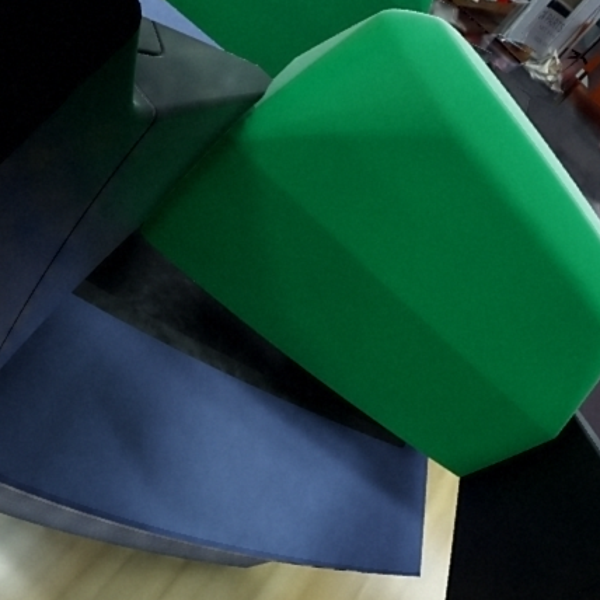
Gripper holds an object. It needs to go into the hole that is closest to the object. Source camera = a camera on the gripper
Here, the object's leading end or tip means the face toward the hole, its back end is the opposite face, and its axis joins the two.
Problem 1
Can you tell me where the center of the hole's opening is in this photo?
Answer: (276, 280)

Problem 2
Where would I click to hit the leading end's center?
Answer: (339, 309)

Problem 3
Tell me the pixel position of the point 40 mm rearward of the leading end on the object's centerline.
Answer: (556, 167)

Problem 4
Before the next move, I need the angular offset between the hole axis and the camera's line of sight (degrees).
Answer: 44°

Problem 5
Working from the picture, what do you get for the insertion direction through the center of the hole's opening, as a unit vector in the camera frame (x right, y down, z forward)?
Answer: [-0.79, 0.30, 0.53]

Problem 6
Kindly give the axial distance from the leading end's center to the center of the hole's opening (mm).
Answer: 9.1 mm

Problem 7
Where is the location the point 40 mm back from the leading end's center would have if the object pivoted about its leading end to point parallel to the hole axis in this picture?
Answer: (577, 226)

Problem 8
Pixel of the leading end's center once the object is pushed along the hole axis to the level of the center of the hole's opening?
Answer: (301, 321)

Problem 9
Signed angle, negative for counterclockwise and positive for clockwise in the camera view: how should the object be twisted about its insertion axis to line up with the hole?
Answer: -14°

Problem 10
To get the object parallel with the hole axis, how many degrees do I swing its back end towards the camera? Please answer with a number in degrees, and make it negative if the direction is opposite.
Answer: 8

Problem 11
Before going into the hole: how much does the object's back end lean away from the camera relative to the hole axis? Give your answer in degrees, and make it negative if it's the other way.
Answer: 8

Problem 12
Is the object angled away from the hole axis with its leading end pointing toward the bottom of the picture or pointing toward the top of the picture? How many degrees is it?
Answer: Down, 11°

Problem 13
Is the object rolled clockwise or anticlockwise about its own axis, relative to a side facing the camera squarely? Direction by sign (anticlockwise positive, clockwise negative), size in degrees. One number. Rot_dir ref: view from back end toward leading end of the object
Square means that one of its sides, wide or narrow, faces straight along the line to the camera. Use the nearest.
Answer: 28

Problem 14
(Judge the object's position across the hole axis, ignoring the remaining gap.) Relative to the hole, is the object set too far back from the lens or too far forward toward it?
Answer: Too far back from the lens, 2.2 mm.

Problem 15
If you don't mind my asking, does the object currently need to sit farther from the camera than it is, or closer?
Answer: closer
